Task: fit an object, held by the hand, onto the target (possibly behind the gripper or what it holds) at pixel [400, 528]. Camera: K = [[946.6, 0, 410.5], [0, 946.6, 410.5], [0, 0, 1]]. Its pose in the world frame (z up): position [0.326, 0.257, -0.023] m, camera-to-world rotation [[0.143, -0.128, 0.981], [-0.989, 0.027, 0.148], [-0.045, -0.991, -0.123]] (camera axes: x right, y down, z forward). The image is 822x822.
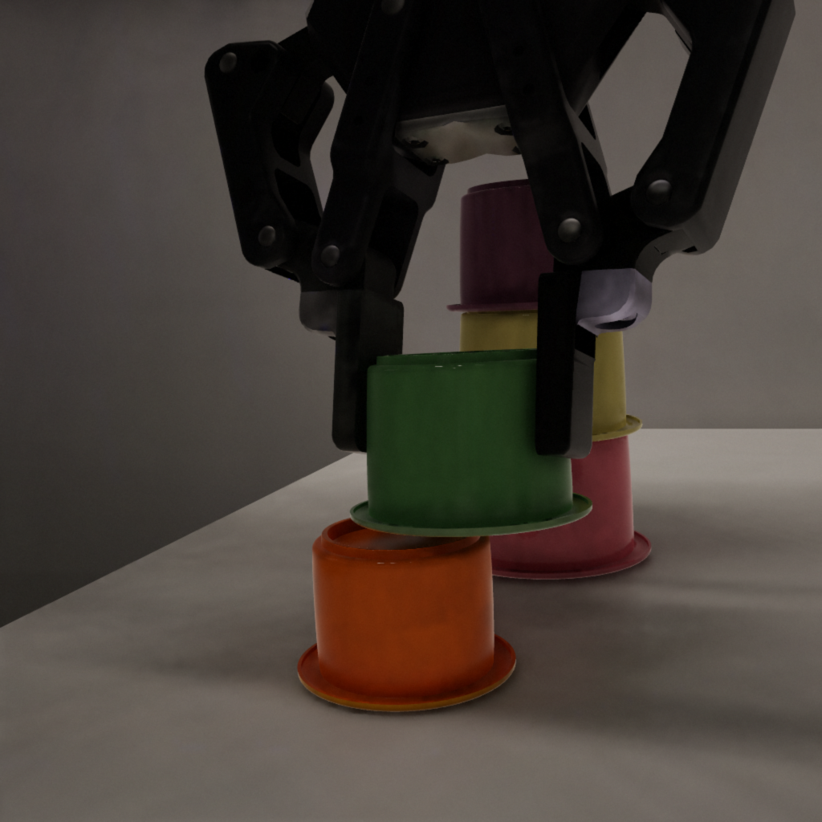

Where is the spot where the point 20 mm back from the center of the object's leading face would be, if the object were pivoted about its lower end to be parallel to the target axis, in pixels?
(467, 427)
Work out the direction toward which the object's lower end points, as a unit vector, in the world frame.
[-0.05, -0.01, -1.00]
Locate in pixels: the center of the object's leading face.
(470, 514)
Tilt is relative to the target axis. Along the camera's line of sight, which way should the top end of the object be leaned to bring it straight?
Toward the camera
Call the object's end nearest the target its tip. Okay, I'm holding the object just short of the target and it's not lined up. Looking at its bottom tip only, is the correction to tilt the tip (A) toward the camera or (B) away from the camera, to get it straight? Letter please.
B
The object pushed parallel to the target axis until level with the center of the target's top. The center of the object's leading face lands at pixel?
(470, 527)
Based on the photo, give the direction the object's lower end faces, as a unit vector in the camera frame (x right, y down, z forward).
[0.05, 1.00, 0.07]
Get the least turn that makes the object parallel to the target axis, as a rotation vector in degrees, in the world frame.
[1, -3, 0]
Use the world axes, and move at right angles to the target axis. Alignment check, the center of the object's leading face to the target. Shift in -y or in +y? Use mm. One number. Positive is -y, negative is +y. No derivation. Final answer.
-16.4
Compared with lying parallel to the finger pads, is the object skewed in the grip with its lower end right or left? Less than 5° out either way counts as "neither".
neither
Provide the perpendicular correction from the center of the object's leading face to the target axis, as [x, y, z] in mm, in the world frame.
[0.0, 16.4, 0.0]
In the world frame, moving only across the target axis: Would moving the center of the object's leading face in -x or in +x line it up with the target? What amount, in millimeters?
0.0 mm
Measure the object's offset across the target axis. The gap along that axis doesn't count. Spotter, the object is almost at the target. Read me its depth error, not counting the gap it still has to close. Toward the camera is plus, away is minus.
+2.1 mm
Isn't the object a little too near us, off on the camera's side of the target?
Yes
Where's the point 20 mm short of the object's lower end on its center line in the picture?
(466, 426)
